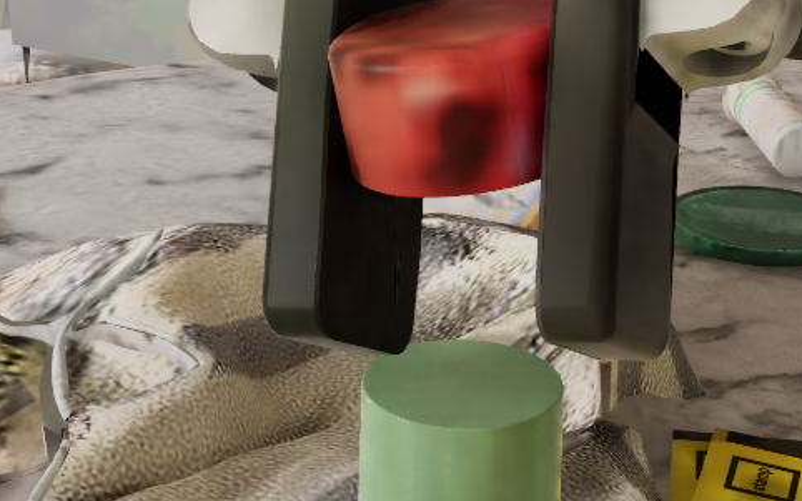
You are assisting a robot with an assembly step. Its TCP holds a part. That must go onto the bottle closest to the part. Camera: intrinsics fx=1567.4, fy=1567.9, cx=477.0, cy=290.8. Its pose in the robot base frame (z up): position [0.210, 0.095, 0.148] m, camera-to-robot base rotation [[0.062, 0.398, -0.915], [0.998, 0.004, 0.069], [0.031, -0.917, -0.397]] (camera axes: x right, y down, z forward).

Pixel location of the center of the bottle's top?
(462, 380)
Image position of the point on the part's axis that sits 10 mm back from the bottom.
(459, 55)
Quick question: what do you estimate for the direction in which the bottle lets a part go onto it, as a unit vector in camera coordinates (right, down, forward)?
[-0.03, 0.92, 0.40]
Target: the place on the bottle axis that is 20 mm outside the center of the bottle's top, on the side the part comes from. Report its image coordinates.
(468, 204)
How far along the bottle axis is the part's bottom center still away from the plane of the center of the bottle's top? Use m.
0.0268 m
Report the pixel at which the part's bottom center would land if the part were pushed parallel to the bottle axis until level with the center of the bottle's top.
(465, 398)
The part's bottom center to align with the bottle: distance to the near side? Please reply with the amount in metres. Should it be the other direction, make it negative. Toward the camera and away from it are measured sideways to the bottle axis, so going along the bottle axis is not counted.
-0.0040
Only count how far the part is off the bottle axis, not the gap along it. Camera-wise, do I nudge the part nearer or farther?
farther
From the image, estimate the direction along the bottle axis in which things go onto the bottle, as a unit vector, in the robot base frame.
[0.00, 0.00, -1.00]
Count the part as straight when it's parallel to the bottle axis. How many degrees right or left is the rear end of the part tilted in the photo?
9° left.
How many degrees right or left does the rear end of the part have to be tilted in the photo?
9° right.
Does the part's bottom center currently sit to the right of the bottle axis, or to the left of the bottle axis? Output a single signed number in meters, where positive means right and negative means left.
+0.0003
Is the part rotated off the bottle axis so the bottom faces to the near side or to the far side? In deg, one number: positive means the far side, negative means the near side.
+1
